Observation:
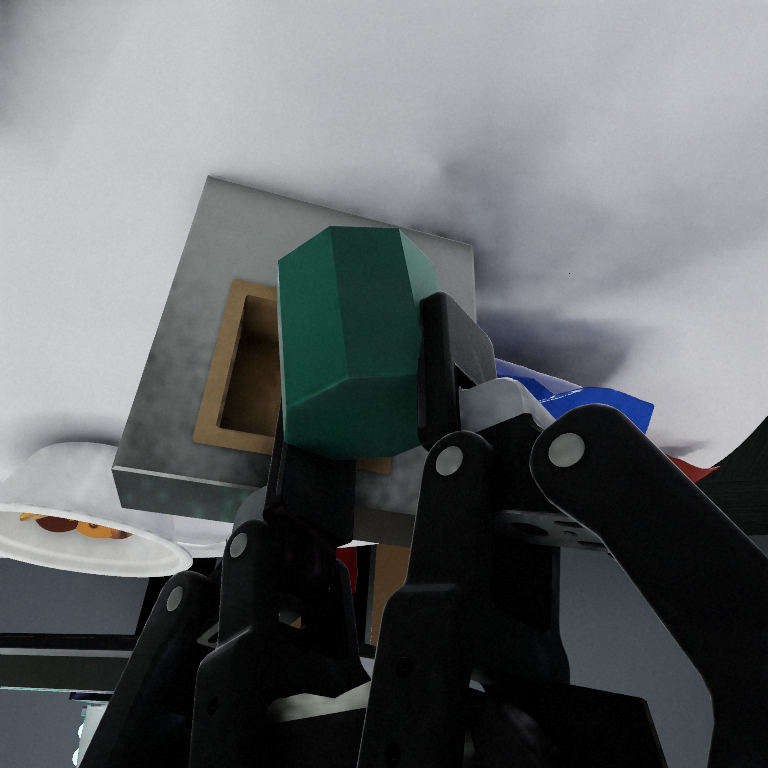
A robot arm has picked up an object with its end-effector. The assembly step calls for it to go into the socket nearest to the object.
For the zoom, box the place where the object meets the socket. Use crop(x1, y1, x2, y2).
crop(80, 220, 530, 670)
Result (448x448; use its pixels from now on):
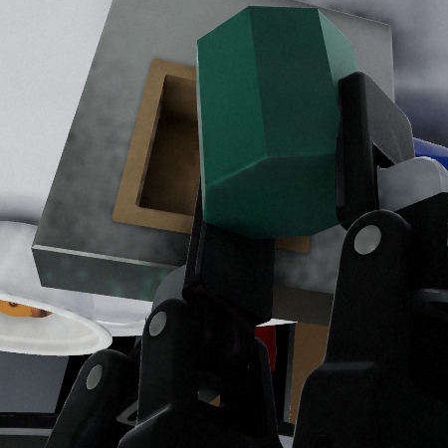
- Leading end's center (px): [271, 168]
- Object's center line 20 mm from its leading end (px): [282, 122]
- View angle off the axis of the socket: 33°
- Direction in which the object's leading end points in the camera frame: [-0.17, 0.53, 0.83]
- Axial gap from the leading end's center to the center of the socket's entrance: 16.6 mm
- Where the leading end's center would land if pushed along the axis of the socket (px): [257, 197]

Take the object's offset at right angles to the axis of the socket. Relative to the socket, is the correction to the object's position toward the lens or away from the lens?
Away from the lens

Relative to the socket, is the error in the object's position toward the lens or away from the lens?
Toward the lens

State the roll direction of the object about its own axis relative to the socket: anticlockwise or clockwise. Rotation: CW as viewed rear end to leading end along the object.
Anticlockwise
